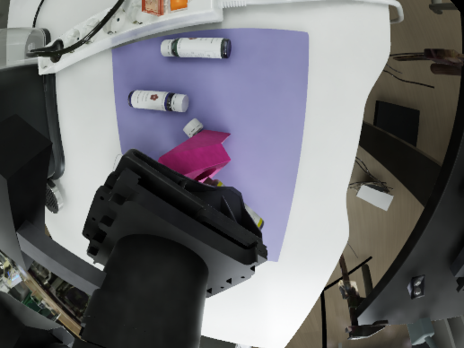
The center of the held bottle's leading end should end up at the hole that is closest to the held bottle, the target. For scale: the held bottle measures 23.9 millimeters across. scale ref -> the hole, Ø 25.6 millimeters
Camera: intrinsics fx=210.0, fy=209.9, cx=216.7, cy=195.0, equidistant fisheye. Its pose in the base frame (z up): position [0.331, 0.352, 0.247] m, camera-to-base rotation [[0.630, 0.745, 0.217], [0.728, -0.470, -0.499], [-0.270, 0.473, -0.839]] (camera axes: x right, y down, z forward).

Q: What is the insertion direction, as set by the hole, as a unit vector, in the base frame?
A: [-0.93, 0.00, -0.37]
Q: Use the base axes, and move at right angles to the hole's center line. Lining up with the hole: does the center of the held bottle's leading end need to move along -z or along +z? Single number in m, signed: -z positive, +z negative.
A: +0.007
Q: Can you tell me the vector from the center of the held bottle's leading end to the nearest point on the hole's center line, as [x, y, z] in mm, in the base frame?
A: [3.0, 1.3, -7.4]
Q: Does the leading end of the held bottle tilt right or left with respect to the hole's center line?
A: Left
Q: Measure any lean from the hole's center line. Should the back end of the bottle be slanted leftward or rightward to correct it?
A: It should be slanted leftward.
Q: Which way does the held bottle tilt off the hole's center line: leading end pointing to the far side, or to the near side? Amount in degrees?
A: Near side, 13°
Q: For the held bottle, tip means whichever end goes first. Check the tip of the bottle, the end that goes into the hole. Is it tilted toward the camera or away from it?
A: Toward the camera
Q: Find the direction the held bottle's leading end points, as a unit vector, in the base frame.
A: [-0.98, -0.18, -0.01]
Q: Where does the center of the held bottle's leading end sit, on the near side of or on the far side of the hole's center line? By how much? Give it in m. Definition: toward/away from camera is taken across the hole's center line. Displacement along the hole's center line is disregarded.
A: Hard to tell from this view: probably between 0.011 m to the near side and 0.008 m to the far side. I'd look again from closer, or from another side.
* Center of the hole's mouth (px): (204, 174)
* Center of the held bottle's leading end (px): (202, 182)
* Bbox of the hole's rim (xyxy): [193, 167, 216, 181]
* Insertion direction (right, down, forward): [-0.48, -0.87, 0.11]
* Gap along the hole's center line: 0.007 m
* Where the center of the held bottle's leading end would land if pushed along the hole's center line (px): (199, 176)
